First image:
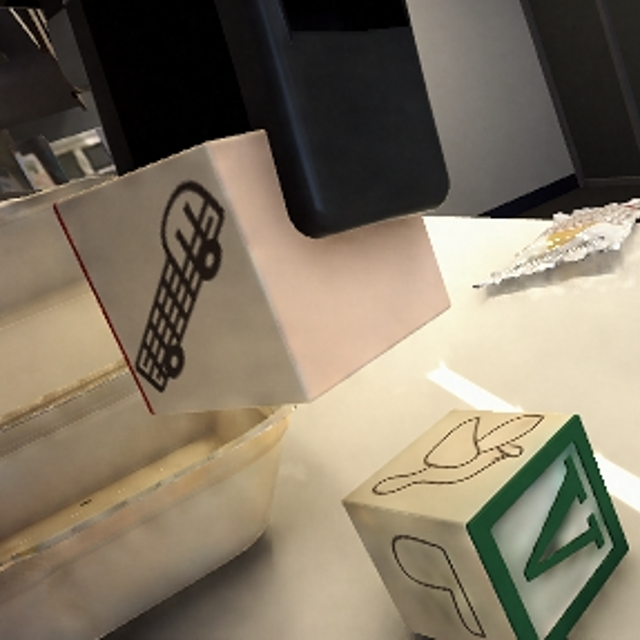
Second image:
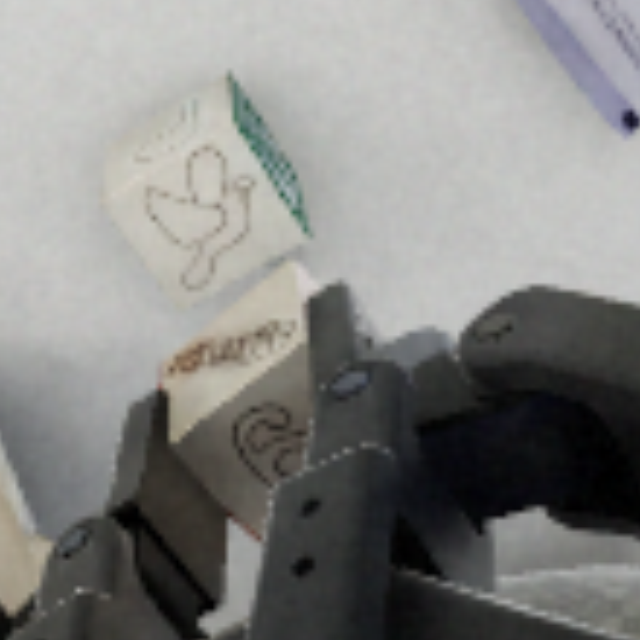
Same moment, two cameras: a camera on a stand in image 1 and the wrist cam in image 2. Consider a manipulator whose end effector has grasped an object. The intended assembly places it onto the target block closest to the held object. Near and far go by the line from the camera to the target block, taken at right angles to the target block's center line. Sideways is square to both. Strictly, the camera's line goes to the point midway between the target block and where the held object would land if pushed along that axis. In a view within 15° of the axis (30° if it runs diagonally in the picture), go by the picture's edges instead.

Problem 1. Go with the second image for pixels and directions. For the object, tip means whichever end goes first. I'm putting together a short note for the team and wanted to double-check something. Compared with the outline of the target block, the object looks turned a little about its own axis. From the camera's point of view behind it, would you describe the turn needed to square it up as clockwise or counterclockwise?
Clockwise
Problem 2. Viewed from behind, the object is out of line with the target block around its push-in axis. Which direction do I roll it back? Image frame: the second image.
Clockwise
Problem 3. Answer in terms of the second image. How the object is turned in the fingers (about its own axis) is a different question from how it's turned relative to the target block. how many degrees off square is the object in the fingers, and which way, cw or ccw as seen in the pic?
8° ccw
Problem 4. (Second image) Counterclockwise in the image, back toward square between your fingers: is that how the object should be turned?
No
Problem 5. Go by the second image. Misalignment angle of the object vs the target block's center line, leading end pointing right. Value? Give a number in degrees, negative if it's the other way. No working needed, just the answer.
+1
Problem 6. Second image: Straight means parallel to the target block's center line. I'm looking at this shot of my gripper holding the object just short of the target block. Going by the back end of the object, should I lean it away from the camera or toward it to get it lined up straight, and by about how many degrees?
Away from the camera, 3°
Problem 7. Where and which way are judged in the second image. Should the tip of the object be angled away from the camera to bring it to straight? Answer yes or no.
no
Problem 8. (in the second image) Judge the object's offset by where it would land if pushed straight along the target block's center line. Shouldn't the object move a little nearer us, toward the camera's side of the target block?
Yes
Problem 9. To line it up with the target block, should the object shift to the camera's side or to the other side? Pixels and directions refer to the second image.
the camera's side
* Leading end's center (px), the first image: [309, 359]
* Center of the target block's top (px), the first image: [459, 456]
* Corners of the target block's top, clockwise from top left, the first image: [338, 500], [453, 406], [579, 412], [467, 527]
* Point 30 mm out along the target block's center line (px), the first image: [390, 296]
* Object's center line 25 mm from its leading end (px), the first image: [234, 182]
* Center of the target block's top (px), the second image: [206, 220]
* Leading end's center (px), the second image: [277, 363]
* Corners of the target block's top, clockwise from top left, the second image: [96, 202], [236, 119], [314, 239], [179, 314]
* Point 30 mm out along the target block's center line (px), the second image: [212, 297]
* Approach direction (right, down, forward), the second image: [-0.08, -0.55, 0.83]
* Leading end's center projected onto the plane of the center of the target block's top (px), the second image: [264, 284]
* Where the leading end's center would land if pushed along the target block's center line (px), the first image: [390, 529]
